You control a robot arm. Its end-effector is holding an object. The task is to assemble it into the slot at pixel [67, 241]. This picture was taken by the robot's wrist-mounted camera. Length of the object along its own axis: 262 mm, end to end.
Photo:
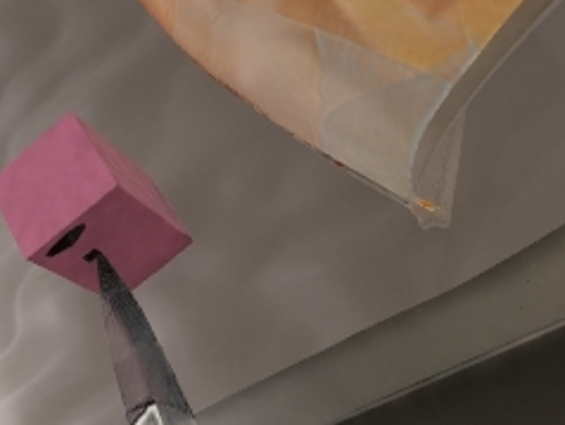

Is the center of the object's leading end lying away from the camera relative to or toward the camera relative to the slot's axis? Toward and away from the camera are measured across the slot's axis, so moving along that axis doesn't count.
away

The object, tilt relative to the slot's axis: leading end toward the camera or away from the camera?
away

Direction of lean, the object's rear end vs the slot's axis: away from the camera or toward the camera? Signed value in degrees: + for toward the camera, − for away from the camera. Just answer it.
20

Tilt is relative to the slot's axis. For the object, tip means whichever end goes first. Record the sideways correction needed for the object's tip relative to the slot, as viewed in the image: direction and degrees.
Left, 6°

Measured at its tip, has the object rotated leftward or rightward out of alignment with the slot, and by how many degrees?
Rightward, 6°
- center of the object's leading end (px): (99, 256)
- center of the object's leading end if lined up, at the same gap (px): (77, 259)
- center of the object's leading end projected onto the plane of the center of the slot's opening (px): (89, 238)
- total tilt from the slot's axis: 21°
